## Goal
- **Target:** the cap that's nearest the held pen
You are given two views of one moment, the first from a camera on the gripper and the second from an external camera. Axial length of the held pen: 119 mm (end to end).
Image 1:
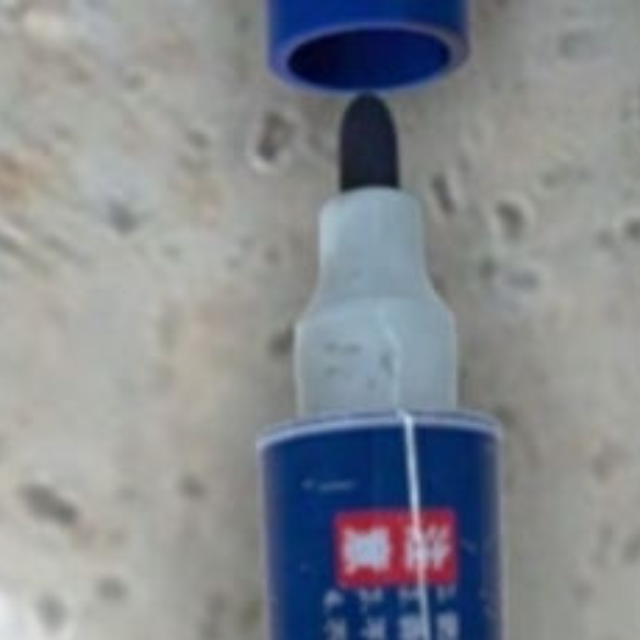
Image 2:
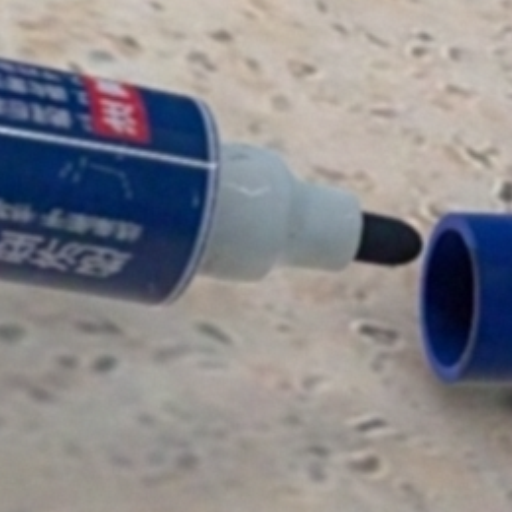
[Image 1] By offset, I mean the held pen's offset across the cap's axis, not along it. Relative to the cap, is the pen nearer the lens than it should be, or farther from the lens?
Nearer
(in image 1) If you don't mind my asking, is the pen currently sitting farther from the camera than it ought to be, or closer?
closer
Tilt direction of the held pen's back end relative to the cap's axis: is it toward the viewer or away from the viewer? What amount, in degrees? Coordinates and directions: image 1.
toward, 10°
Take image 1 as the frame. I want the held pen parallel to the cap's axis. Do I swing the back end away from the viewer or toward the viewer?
away
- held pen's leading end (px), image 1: (366, 93)
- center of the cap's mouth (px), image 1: (368, 61)
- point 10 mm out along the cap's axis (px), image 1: (372, 210)
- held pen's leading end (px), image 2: (422, 247)
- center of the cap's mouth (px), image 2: (448, 298)
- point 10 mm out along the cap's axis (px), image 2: (343, 295)
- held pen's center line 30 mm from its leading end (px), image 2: (110, 190)
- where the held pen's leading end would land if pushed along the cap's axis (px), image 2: (459, 248)
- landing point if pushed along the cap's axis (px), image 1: (364, 35)
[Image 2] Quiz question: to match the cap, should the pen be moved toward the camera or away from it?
Away from it
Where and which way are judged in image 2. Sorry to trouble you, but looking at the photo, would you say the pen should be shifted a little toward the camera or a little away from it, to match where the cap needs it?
away
